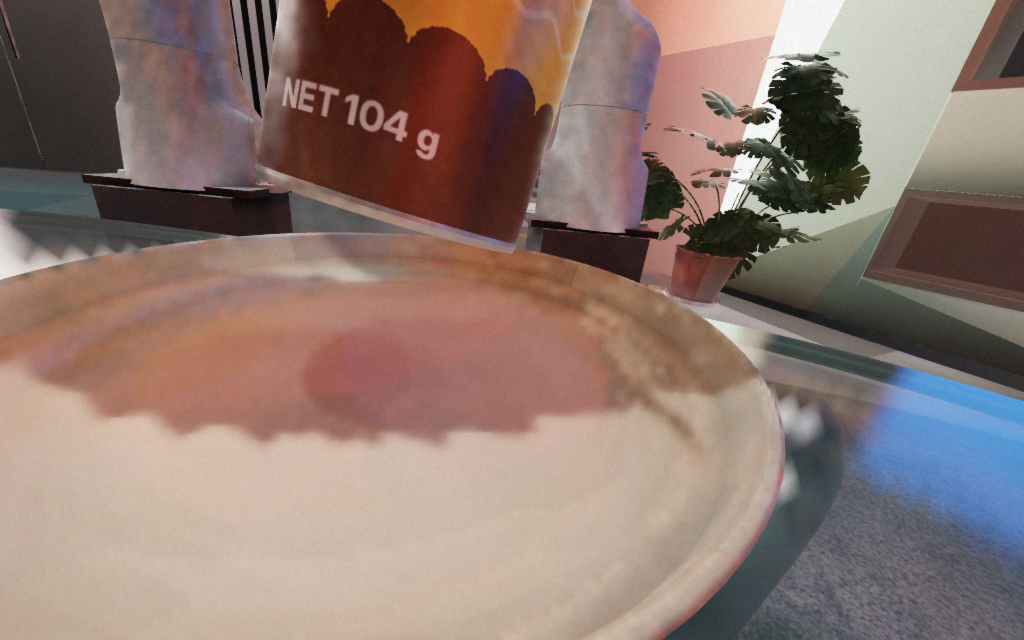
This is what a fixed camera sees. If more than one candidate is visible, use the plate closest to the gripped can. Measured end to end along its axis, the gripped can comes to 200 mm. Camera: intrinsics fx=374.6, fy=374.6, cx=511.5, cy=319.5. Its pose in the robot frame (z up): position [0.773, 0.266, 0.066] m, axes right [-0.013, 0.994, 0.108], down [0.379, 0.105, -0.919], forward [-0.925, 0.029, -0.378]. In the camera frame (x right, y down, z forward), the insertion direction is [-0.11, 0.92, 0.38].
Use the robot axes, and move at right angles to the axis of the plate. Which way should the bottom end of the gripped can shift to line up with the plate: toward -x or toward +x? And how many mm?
+x, 0.2 mm

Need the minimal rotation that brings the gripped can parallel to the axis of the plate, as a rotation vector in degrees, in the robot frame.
[11, 9, 0]

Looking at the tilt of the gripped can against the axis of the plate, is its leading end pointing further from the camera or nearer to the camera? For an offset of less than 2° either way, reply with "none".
Nearer

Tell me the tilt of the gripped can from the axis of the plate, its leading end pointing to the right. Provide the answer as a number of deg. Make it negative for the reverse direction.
-13

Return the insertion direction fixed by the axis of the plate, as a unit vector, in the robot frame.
[0.00, 0.00, -1.00]

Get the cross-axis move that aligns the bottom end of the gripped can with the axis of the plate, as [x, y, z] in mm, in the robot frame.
[0.2, 1.7, 0.0]

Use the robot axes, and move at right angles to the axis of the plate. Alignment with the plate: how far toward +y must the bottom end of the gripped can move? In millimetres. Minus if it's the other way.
1.7

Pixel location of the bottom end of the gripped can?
(399, 216)

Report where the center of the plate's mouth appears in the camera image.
(405, 296)

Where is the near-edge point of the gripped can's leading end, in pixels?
(401, 227)

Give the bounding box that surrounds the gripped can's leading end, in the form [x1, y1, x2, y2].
[253, 174, 514, 253]

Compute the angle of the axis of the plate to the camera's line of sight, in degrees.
70°

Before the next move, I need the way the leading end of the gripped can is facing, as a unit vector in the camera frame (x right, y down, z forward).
[-0.30, 0.93, 0.22]

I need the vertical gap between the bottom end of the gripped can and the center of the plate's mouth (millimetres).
23.5 mm

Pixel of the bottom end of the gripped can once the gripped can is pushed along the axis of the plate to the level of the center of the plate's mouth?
(399, 295)

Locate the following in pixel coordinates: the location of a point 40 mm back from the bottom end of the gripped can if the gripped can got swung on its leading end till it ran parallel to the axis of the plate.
(398, 46)
